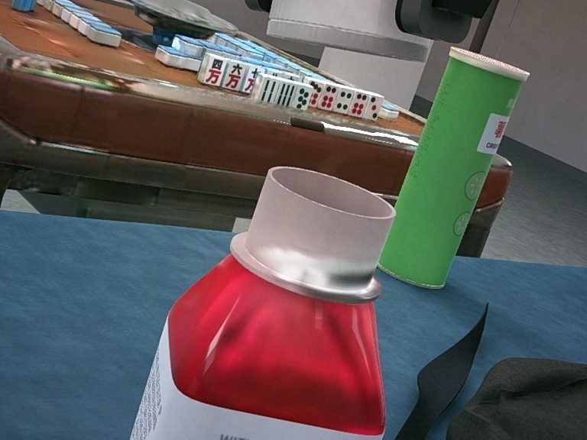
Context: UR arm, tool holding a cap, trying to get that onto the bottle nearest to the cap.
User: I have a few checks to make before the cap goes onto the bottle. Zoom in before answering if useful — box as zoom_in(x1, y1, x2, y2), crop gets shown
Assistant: zoom_in(130, 0, 450, 320)
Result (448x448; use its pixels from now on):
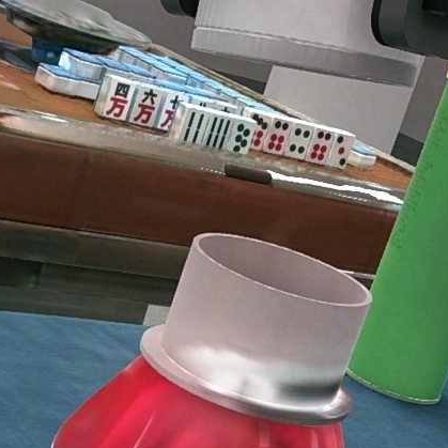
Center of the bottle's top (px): (283, 267)
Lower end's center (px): (301, 68)
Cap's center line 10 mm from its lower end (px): (312, 12)
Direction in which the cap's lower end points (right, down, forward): [-0.17, 0.97, 0.16]
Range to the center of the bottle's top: 25.2 cm
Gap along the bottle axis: 34.0 mm
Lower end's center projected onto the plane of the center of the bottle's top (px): (242, 244)
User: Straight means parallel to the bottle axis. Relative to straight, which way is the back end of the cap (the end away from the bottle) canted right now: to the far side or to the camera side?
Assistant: Far side
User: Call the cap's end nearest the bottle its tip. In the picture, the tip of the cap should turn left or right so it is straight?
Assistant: left
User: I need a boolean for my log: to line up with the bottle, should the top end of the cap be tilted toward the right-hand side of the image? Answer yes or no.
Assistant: yes
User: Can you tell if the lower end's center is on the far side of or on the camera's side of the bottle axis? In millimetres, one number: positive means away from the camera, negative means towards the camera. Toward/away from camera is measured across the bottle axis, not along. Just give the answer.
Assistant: 6.9
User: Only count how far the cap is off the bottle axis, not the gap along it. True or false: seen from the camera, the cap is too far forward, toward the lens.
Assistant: False
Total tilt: 10°
